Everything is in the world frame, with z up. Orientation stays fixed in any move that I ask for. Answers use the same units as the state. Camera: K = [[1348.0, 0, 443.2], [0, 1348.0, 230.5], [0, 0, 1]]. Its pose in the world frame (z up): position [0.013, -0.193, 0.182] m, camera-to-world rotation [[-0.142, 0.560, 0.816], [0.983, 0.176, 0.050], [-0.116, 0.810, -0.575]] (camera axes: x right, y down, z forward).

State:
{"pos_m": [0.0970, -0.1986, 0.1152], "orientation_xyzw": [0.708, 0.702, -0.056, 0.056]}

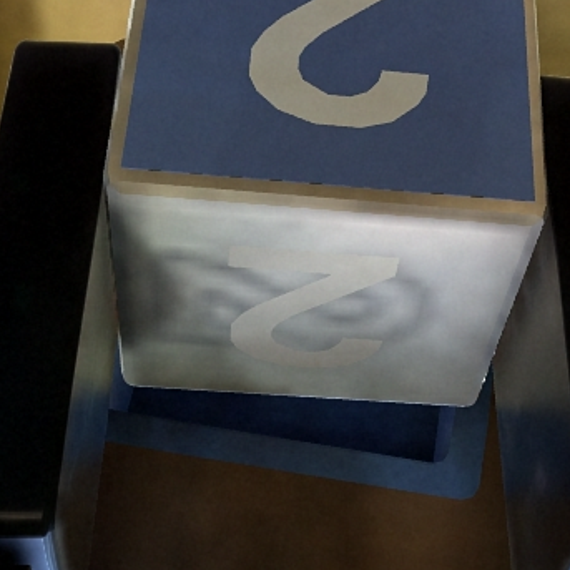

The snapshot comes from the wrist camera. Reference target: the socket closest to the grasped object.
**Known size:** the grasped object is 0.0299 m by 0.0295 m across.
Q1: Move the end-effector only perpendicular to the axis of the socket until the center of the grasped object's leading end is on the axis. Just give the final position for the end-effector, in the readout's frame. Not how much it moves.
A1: [0.0970, -0.1991, 0.1129]
